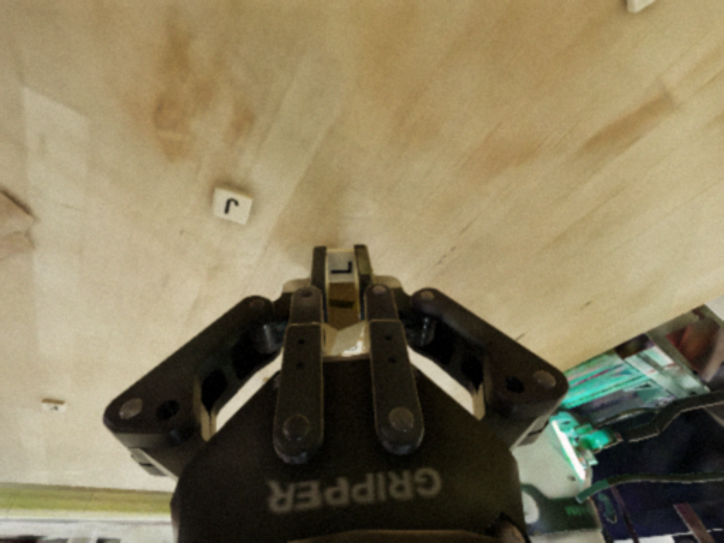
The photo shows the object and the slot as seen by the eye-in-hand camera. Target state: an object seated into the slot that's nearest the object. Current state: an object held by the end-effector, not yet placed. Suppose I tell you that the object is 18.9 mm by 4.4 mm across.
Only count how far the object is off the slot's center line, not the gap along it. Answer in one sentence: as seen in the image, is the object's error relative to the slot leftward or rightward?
Its error is leftward.
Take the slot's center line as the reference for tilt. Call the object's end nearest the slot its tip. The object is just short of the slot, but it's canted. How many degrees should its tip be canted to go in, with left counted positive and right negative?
+16°
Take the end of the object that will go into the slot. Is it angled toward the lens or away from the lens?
Toward the lens
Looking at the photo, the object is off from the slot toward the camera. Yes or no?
No
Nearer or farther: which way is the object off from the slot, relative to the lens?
Farther
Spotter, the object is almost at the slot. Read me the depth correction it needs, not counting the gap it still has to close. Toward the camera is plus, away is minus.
+5.7 mm
